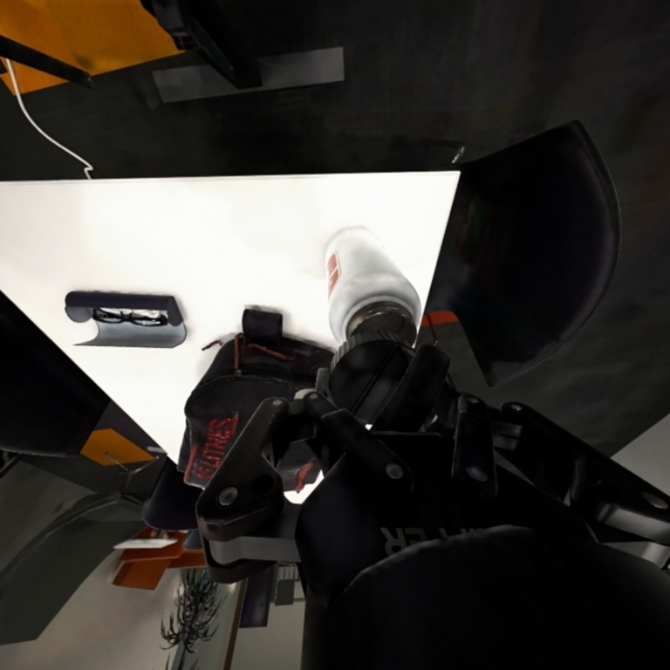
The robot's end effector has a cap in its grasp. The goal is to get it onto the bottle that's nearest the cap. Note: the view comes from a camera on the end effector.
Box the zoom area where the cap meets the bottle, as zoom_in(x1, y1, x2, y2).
zoom_in(300, 250, 550, 500)
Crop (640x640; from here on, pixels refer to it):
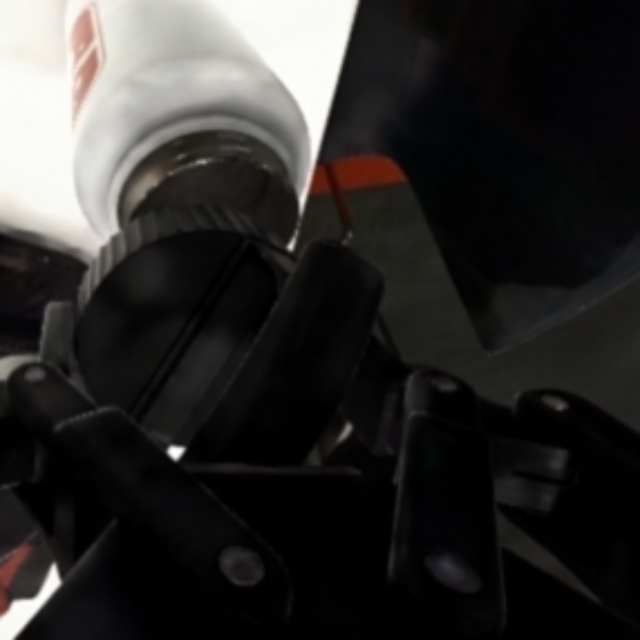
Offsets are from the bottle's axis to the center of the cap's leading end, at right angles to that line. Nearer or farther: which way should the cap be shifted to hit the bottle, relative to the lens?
Nearer
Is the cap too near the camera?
No
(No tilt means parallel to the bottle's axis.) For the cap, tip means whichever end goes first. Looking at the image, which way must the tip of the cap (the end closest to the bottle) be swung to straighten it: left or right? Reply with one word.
right
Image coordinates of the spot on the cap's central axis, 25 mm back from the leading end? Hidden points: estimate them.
[204, 352]
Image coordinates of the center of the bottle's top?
[212, 232]
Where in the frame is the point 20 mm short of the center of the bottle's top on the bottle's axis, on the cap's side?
[227, 273]
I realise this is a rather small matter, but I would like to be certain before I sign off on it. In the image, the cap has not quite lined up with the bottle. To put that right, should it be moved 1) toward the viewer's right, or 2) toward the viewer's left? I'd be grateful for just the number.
1
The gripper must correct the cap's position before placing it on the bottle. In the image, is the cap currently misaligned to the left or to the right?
To the left
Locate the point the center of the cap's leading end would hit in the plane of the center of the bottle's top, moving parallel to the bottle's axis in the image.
[176, 258]
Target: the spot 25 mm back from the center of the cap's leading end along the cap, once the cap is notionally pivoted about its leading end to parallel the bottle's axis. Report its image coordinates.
[205, 373]
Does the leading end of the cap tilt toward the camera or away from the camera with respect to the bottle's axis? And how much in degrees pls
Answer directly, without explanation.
17° away
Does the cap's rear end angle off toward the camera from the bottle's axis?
yes
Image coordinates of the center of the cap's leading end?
[188, 306]
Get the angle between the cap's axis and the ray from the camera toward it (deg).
31
